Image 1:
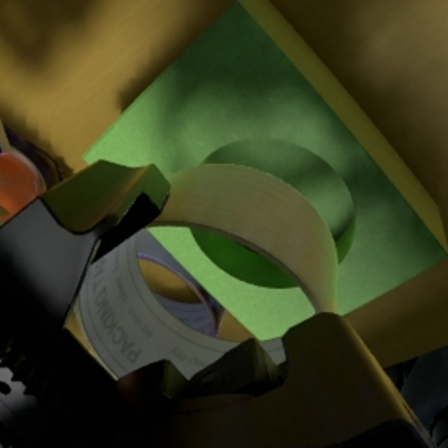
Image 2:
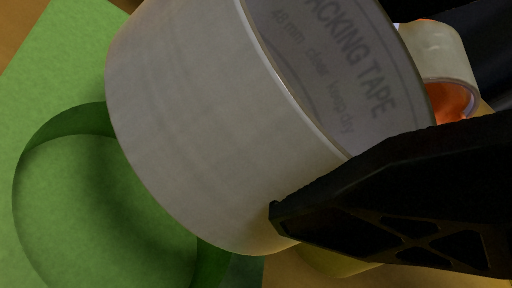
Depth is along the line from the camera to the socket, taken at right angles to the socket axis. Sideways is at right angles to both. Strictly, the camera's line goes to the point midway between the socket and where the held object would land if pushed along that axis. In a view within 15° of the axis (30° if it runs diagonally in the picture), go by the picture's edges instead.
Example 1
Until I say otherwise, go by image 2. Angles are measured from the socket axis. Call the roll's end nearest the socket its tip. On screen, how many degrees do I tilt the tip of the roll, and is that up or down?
3°, down
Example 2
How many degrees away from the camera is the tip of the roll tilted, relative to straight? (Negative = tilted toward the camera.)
-4°
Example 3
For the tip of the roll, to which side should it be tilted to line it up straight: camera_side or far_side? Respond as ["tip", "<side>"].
["tip", "far_side"]
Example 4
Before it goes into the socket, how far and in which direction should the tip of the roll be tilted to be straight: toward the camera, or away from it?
4° away from the camera
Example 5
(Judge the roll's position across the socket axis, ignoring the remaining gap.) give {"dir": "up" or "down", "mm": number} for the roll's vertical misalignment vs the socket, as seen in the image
{"dir": "up", "mm": 2.6}
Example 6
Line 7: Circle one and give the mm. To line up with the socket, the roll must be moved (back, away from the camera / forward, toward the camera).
Forward, toward the camera, 8.5 mm
